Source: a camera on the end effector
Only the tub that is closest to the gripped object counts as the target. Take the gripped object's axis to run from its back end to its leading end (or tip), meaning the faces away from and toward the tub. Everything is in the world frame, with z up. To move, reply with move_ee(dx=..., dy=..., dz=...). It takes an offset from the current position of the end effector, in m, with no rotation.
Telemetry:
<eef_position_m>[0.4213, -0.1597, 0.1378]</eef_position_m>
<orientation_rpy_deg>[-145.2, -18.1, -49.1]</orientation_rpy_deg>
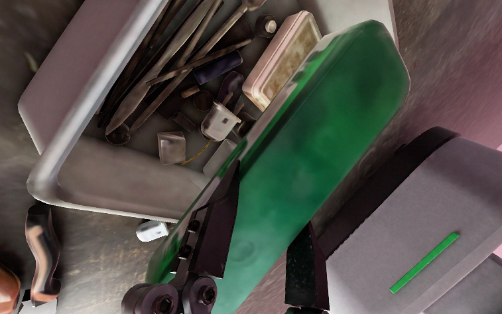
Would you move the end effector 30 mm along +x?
move_ee(dx=0.0300, dy=0.0000, dz=0.0000)

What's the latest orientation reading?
[-145.2, -18.1, -49.1]
